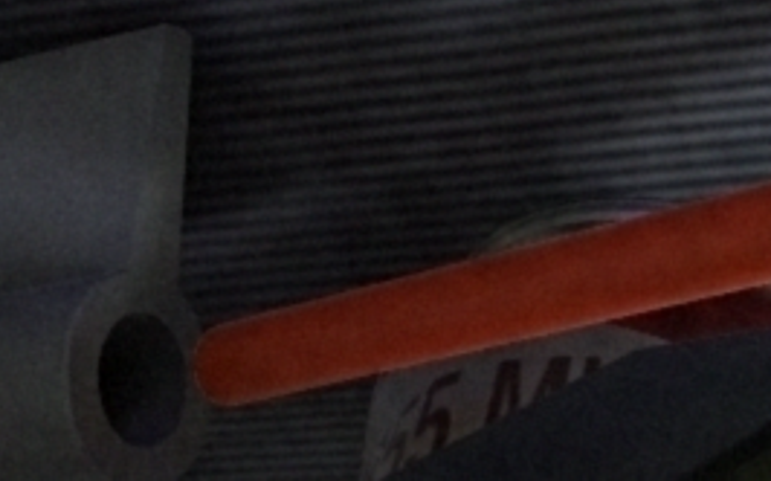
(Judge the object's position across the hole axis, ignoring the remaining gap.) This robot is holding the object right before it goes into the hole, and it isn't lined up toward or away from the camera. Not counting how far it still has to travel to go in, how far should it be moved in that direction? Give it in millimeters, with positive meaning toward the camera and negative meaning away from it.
+2.2 mm
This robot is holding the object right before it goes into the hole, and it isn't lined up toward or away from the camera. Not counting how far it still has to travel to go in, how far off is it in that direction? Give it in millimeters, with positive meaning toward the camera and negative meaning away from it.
-2.2 mm
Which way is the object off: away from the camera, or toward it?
away
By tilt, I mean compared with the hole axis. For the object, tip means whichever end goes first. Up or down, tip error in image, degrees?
Down 2.5°
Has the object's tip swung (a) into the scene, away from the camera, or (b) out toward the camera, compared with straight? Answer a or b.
a
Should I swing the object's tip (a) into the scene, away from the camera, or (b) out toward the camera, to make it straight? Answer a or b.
b
